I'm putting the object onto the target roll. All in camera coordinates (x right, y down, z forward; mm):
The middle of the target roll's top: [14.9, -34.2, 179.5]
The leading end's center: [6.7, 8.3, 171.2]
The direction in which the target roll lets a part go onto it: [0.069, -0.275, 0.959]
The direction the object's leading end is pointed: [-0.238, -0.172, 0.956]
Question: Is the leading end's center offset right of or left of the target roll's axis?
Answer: left
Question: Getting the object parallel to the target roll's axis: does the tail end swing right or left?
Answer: left
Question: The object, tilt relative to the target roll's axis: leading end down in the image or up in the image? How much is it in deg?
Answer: down, 6°
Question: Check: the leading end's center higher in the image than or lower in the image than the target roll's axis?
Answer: lower
